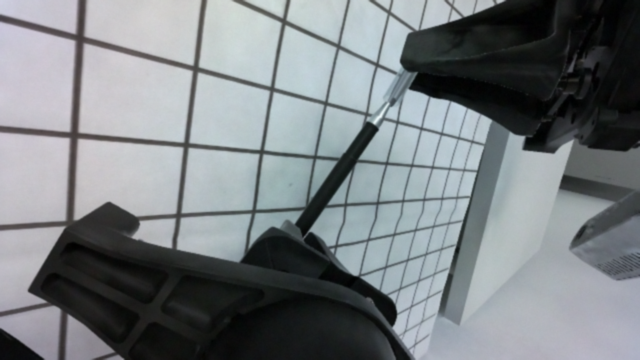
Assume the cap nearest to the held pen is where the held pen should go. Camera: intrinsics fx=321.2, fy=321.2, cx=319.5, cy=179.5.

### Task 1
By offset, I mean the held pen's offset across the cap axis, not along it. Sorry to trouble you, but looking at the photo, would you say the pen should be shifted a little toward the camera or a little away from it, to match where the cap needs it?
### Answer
toward

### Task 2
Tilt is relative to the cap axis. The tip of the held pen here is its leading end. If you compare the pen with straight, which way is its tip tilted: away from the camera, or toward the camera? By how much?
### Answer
Toward the camera, 11 degrees

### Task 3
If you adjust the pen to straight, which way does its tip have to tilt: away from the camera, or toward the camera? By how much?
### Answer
Away from the camera, 11 degrees

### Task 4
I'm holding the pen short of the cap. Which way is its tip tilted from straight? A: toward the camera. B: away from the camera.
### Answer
A

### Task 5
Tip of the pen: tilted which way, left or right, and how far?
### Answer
5° to the right

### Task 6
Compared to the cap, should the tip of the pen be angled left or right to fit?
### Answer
Left.
